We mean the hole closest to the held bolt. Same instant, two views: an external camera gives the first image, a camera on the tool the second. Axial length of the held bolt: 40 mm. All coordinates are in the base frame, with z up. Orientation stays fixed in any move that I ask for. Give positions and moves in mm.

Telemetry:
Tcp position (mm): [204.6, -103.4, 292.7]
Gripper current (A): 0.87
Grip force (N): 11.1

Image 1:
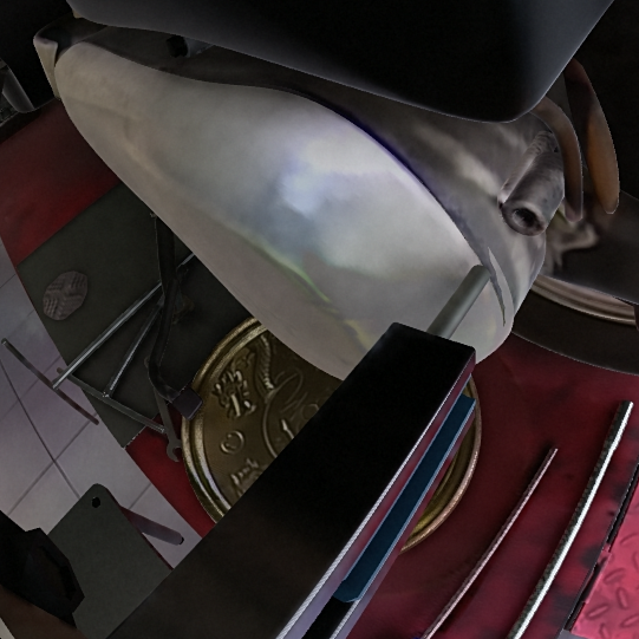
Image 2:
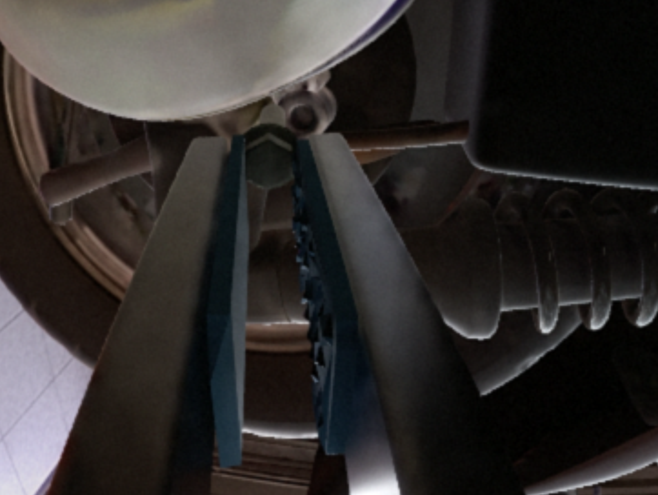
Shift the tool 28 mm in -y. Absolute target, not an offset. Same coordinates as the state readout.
[204.6, -131.4, 292.7]
